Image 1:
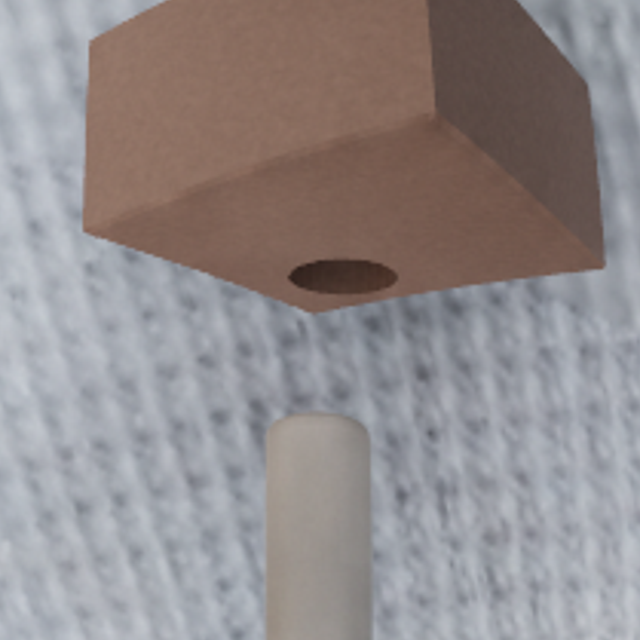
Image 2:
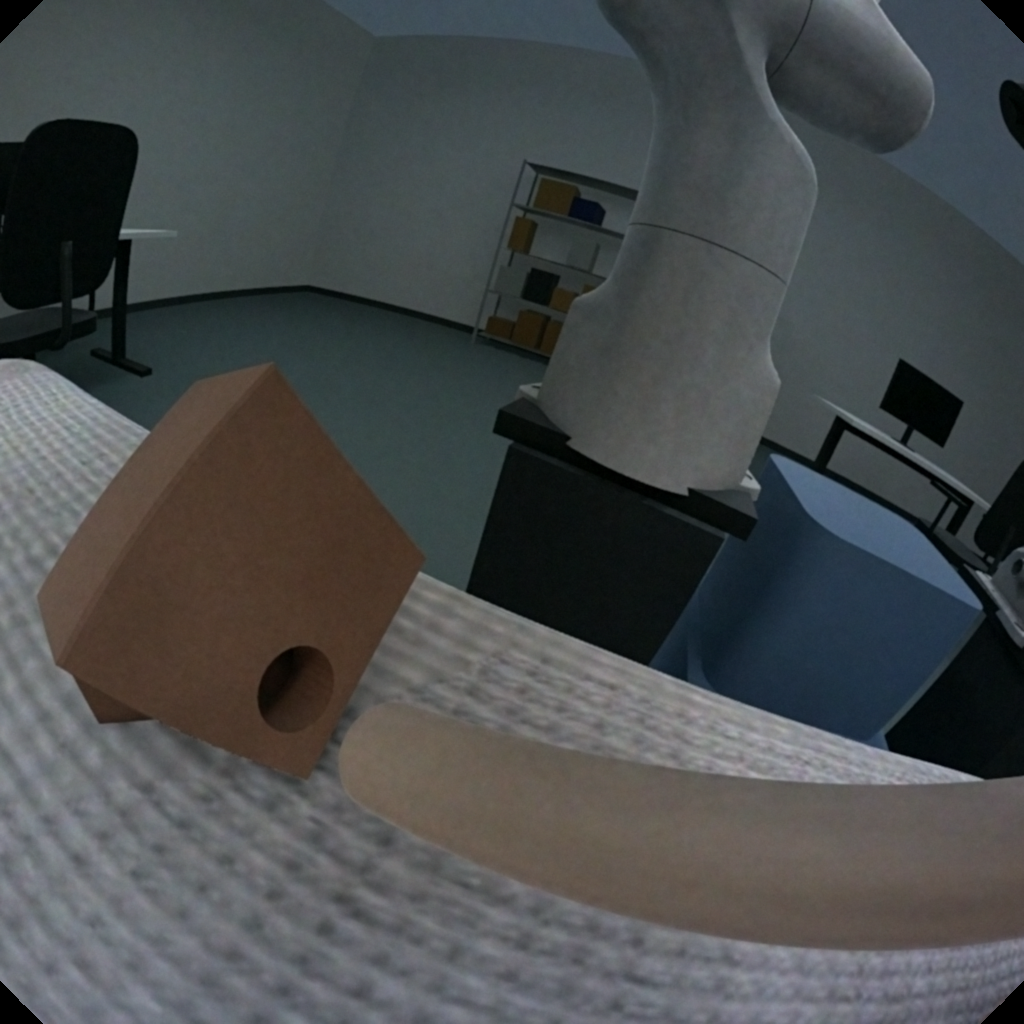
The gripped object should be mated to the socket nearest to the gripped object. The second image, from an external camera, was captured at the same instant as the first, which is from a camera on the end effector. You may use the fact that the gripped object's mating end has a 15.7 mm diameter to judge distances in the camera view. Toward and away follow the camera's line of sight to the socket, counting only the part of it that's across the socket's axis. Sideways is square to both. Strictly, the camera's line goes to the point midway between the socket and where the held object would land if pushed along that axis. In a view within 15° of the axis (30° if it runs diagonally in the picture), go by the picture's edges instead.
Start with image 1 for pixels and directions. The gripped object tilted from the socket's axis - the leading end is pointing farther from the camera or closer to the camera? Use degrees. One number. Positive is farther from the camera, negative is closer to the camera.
8

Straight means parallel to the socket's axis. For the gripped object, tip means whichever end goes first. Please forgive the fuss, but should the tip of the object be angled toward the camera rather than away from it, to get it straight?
Yes

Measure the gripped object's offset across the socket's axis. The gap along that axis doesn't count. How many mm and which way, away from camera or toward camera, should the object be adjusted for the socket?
3.8 mm away from the camera.

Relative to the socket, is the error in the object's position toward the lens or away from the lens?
Toward the lens
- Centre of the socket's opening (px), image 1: [343, 277]
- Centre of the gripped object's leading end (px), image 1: [317, 424]
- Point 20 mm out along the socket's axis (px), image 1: [345, 396]
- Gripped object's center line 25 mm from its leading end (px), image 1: [318, 584]
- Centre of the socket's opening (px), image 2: [297, 690]
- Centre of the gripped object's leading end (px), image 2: [376, 751]
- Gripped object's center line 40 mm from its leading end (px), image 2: [684, 849]
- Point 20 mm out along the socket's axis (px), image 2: [376, 737]
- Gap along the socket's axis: 25.3 mm
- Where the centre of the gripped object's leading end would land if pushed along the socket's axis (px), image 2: [272, 685]
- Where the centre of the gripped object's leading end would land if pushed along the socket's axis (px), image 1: [315, 269]
